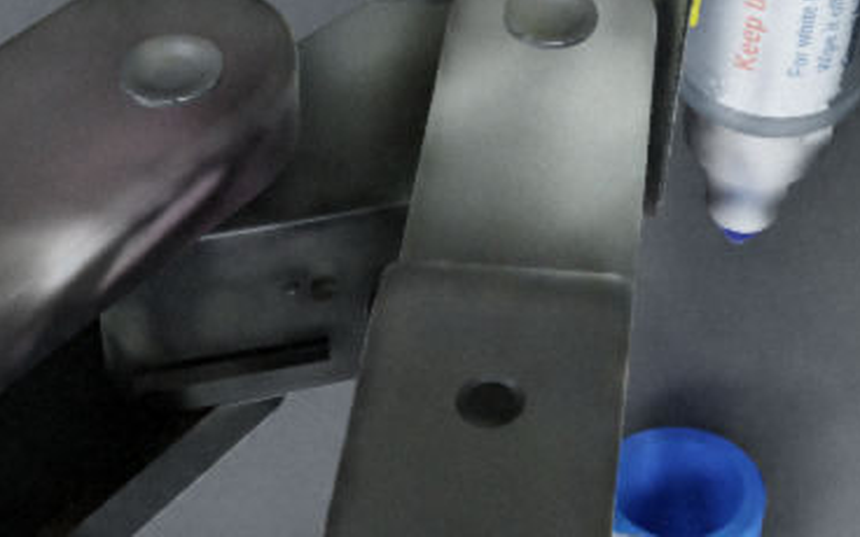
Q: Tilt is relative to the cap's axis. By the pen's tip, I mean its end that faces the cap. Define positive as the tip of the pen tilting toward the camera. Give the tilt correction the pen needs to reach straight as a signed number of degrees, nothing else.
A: 18

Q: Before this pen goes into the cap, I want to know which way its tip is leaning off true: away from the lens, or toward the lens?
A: Away from the lens

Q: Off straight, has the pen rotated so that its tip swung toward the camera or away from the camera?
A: Away from the camera

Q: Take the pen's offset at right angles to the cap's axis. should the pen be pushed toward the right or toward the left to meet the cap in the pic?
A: toward the left
